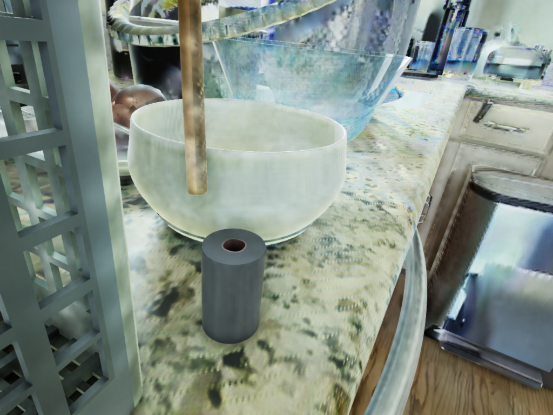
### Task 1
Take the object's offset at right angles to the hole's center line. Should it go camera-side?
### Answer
No.
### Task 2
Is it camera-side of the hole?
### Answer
Yes.
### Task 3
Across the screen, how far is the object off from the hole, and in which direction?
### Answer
11.0 mm to the left
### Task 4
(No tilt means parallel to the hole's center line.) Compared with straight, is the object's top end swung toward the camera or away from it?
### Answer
The top end is swung away from the camera.
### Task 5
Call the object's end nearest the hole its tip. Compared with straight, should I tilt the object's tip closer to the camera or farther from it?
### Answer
Farther from the camera.
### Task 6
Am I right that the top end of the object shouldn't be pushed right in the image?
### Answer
No
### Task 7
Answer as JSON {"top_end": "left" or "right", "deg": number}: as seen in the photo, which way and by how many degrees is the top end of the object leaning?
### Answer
{"top_end": "left", "deg": 2}
